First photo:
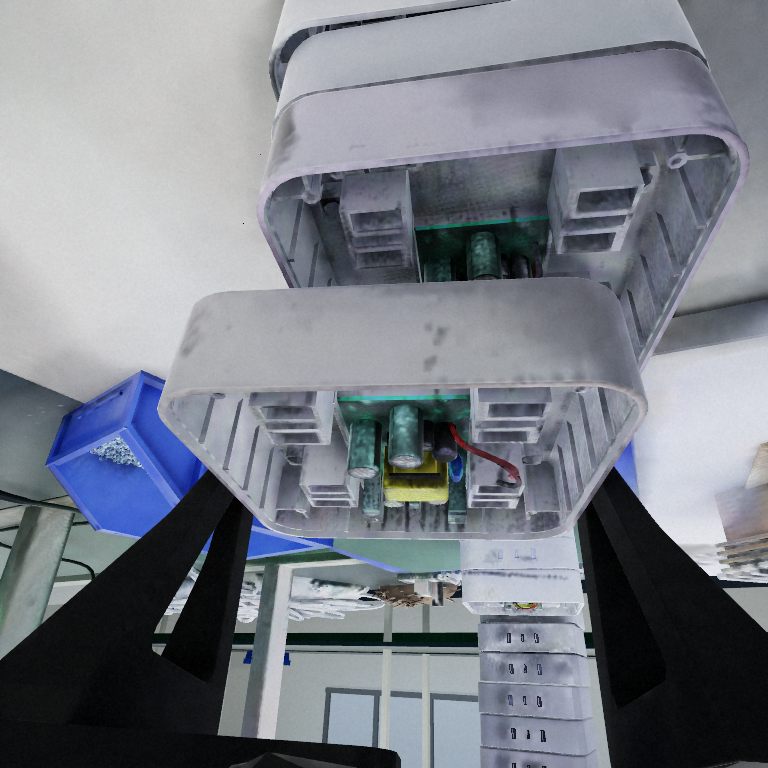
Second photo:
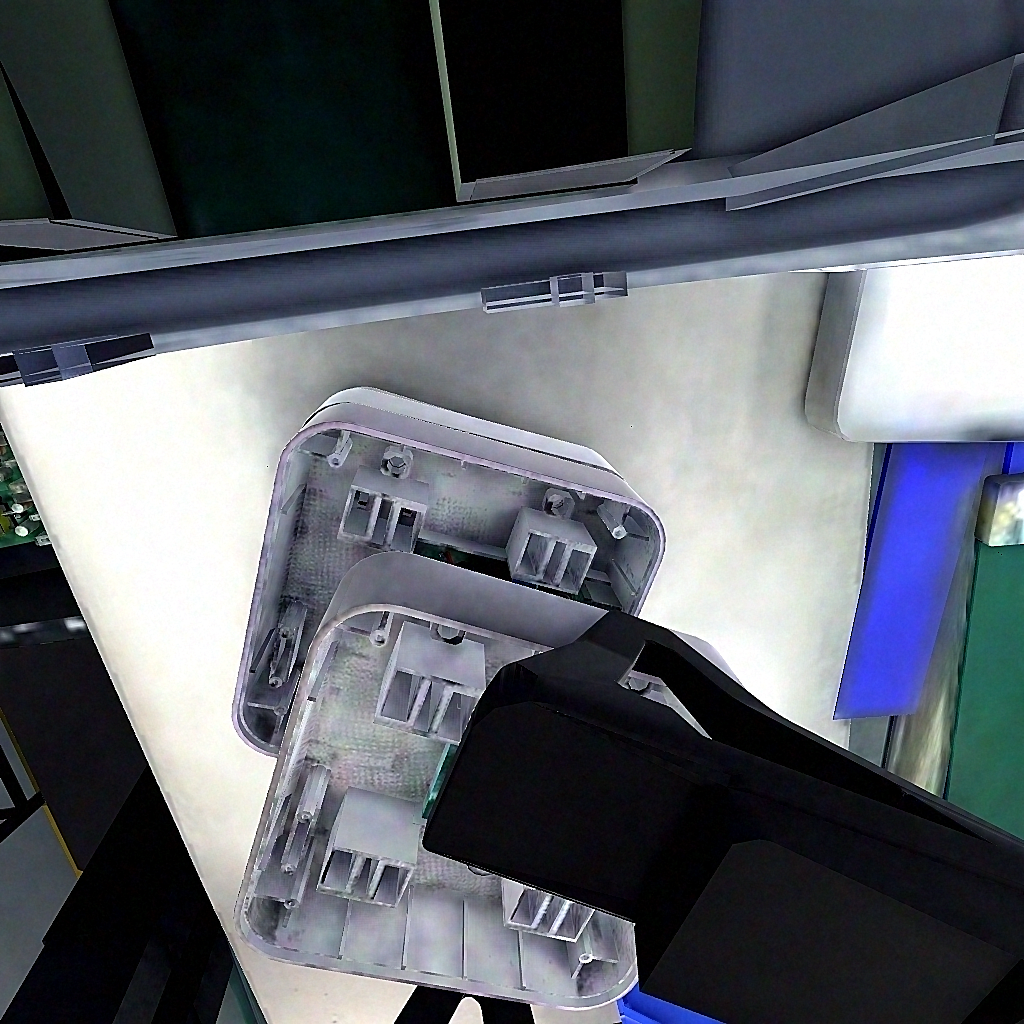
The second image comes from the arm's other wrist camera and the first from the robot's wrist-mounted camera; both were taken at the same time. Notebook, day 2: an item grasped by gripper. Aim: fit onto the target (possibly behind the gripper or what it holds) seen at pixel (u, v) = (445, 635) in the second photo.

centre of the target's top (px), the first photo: [483, 311]
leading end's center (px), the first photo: [406, 401]
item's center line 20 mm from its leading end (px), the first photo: [405, 470]
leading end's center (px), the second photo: [492, 756]
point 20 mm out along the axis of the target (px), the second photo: [446, 683]
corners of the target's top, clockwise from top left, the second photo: [285, 404], [684, 510], [562, 802], [221, 752]
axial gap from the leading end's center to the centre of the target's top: 16 mm
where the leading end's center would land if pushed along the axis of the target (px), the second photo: [487, 714]
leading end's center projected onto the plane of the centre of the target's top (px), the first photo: [407, 353]

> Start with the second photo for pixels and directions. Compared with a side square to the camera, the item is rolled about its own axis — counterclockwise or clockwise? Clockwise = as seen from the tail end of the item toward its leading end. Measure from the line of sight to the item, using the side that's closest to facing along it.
clockwise

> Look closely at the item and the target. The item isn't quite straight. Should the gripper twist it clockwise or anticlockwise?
anticlockwise

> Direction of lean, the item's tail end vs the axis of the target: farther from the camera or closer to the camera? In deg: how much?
closer, 1°

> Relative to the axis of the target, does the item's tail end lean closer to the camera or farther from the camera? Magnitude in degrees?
closer, 1°

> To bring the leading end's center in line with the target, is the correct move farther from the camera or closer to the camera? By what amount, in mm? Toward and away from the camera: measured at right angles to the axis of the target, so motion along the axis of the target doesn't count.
closer, 26 mm

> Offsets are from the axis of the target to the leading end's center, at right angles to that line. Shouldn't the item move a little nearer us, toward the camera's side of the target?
Yes

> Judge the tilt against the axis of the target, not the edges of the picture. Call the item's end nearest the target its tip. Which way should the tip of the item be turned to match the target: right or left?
Left

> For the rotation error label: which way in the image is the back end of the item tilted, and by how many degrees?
Left, 3°

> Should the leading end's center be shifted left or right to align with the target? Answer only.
left
